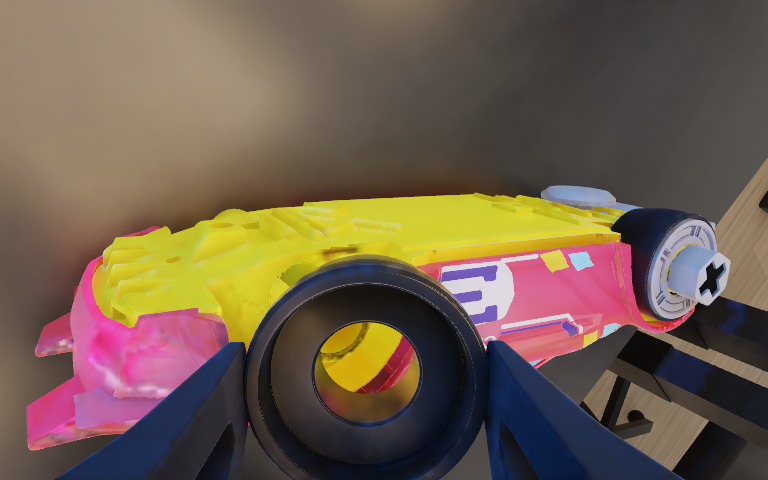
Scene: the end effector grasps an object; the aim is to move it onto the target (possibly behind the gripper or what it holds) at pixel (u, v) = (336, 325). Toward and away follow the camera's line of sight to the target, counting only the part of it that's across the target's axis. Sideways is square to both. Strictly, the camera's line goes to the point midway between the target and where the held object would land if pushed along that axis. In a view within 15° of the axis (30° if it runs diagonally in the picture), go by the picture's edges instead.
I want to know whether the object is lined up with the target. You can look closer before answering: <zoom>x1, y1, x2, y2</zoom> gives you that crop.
<zoom>230, 190, 520, 480</zoom>
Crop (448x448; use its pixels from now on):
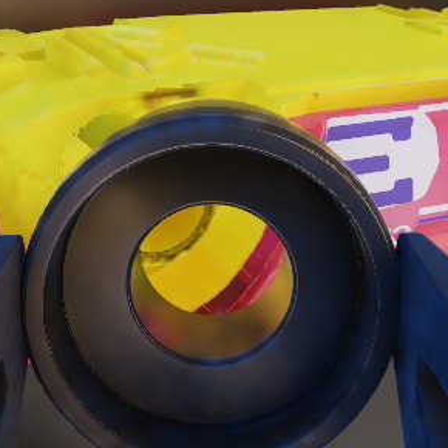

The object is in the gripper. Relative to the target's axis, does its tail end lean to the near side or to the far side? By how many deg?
Near side, 24°
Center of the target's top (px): (164,210)
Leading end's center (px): (212,245)
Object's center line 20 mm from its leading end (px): (212,298)
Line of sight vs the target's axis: 33°
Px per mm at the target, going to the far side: 5.1
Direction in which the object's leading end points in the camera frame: [-0.03, -0.13, 0.99]
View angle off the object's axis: 19°
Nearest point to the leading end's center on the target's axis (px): (208,249)
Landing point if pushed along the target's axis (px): (167,205)
